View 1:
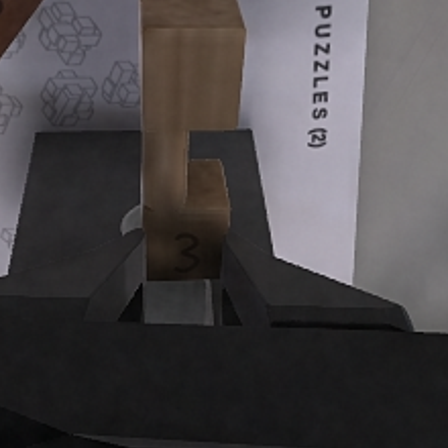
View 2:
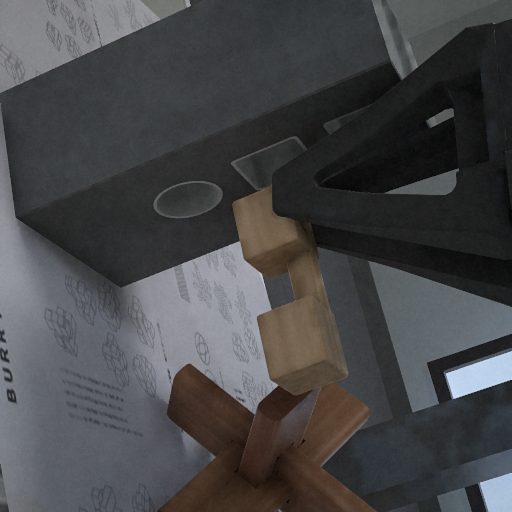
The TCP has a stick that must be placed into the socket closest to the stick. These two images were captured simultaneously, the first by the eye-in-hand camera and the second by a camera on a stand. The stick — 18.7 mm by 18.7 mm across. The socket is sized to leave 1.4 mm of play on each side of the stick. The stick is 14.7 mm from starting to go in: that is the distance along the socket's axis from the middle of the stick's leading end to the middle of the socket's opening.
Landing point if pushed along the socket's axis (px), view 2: (259, 163)
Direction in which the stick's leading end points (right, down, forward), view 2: [-0.19, -0.86, 0.47]
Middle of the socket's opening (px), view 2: (276, 164)
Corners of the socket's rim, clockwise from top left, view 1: (122, 281), (205, 280), (210, 343), (120, 345)
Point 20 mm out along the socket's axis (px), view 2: (289, 216)
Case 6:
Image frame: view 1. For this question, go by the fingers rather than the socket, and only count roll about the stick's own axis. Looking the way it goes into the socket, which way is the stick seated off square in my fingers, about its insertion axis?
Counterclockwise
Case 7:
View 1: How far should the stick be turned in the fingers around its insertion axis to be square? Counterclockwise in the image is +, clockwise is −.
-6°
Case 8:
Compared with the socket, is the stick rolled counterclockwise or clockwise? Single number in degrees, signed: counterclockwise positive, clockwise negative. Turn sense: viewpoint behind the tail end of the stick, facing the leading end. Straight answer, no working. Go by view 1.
+2
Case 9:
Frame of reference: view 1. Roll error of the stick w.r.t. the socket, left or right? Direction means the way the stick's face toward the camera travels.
Right
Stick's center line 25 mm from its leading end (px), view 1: (184, 169)
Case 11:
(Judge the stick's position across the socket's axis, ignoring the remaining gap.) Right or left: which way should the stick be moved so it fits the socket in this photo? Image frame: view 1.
left
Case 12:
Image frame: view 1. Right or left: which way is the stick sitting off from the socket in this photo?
right
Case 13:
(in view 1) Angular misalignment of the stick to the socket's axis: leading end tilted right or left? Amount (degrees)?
1 degree left
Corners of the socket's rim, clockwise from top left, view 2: (233, 162), (294, 137), (317, 165), (259, 189)
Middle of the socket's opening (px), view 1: (164, 311)
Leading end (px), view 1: (181, 255)
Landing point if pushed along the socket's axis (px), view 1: (181, 298)
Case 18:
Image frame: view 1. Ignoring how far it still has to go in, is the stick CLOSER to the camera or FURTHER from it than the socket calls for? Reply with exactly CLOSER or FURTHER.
FURTHER
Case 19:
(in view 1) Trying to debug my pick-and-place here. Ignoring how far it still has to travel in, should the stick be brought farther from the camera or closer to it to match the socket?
Closer
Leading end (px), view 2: (269, 202)
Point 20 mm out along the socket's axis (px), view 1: (163, 251)
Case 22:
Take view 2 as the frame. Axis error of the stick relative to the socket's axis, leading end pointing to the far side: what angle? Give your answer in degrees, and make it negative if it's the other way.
+1
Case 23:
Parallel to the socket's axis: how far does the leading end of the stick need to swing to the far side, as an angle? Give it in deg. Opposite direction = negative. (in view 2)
-1
